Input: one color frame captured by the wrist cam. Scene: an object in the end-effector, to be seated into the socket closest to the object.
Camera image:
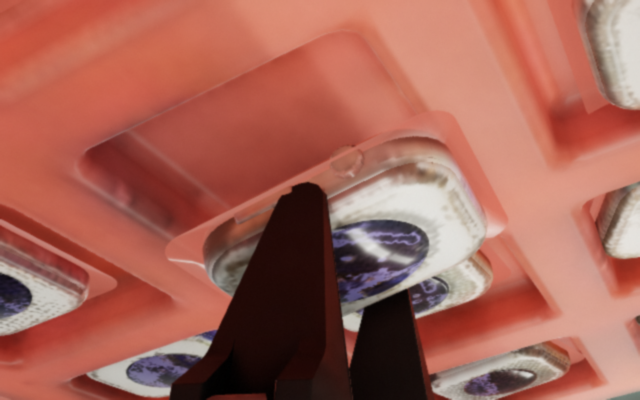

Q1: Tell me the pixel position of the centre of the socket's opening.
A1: (288, 182)
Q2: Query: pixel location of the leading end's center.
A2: (342, 218)
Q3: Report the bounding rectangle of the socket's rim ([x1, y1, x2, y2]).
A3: [57, 18, 483, 283]
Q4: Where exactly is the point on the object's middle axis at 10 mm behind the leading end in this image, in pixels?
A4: (357, 265)
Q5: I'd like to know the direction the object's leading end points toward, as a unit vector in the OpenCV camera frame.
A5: [-0.24, -0.78, 0.58]
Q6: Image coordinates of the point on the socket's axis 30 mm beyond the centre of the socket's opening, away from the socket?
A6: (302, 329)
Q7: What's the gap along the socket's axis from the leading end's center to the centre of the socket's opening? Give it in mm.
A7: 9.7 mm
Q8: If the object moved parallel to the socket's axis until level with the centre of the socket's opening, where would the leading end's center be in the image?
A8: (336, 175)
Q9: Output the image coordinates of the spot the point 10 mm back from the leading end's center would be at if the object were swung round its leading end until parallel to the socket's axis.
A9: (349, 267)
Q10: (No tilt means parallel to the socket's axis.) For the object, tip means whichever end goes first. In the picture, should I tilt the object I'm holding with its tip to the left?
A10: No
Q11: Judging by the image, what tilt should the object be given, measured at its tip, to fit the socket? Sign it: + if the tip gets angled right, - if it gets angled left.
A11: 8°
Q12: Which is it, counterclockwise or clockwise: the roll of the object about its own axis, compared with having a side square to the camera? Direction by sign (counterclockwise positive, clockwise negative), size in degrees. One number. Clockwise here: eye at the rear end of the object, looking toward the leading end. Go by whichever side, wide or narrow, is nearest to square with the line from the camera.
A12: +15
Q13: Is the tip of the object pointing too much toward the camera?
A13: No
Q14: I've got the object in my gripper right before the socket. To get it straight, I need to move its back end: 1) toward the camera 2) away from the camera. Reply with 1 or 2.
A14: 2
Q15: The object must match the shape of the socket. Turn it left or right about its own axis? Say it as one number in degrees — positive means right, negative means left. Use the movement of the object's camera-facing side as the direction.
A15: -3
